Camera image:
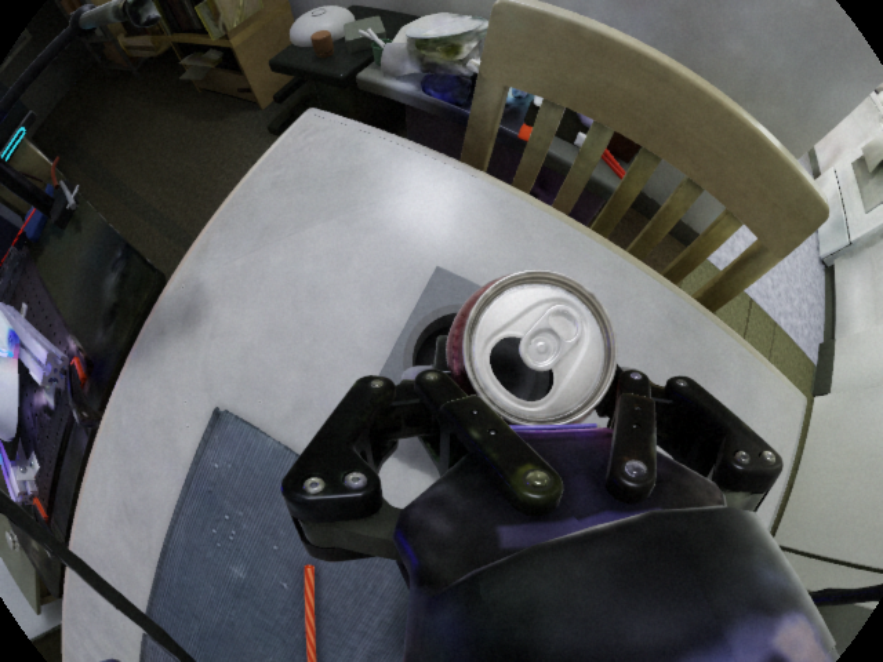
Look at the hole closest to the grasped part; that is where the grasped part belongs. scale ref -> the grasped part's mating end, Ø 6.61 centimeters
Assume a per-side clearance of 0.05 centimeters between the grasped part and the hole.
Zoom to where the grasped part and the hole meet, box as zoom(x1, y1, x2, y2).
zoom(370, 260, 630, 520)
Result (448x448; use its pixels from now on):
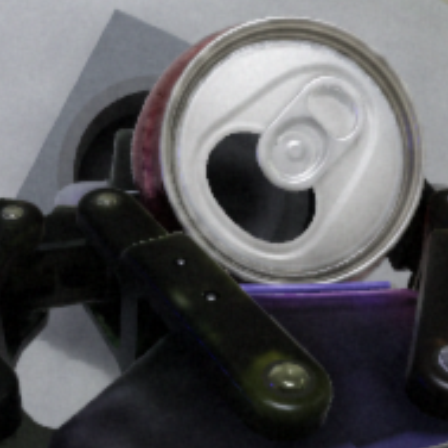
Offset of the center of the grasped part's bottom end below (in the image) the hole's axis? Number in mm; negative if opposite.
10.9
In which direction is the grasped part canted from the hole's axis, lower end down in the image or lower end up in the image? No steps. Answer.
Up
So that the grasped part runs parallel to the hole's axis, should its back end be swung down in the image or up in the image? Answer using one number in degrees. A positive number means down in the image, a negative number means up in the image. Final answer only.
-1.8
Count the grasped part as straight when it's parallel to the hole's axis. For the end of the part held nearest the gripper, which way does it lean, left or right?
left
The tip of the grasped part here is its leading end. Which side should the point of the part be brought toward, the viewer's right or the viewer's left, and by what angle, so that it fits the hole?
The viewer's left, 3.7°
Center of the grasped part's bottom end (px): [224, 198]
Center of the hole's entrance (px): [159, 172]
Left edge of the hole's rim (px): [73, 171]
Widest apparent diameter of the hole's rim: 170 px
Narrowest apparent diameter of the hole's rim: 167 px
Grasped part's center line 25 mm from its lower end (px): [233, 193]
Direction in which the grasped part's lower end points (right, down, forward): [0.04, 0.20, 0.98]
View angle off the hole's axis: 10.0°
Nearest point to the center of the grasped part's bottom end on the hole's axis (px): [159, 171]
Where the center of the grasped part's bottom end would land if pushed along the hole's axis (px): [222, 199]
